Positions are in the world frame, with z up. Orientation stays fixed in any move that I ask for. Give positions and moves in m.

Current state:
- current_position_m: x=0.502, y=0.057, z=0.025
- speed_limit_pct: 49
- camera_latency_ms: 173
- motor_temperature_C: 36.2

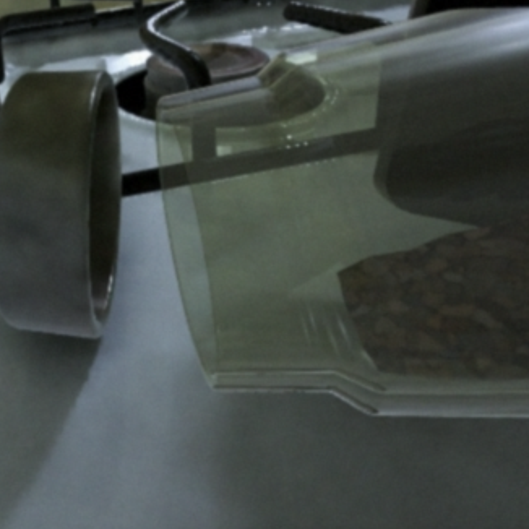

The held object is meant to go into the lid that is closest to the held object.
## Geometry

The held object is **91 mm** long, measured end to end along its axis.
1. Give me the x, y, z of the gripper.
x=0.502, y=0.057, z=0.025
